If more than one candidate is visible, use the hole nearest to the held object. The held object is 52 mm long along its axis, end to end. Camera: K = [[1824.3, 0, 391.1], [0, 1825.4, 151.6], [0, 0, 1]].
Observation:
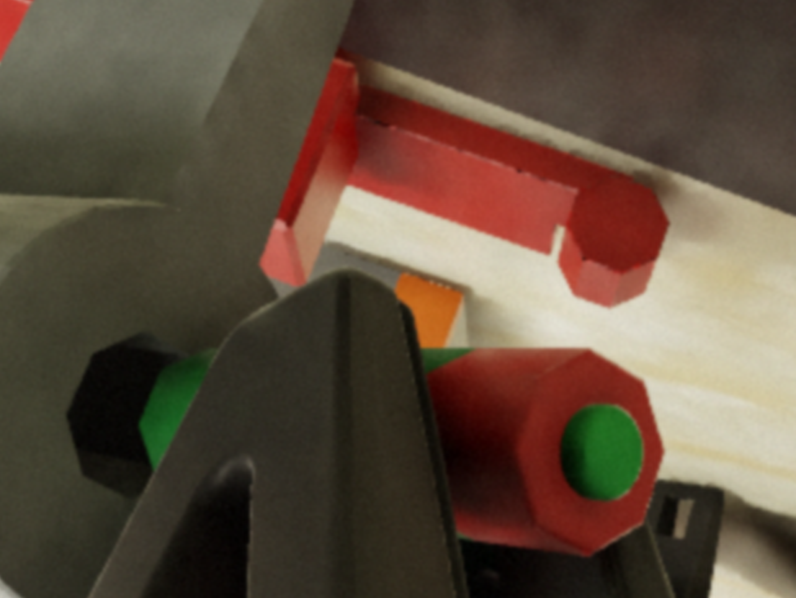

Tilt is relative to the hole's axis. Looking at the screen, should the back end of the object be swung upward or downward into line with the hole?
downward
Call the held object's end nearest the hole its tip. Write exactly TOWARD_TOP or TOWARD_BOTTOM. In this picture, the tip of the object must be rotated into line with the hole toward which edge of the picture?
TOWARD_TOP
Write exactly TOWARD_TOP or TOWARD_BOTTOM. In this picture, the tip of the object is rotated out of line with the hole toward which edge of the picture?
TOWARD_BOTTOM
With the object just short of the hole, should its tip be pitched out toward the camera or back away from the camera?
Out toward the camera
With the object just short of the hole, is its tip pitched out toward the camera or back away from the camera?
Back away from the camera
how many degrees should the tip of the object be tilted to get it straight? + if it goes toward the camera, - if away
+8°
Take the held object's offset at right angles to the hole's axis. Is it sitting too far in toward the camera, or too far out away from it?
Too far out away from it
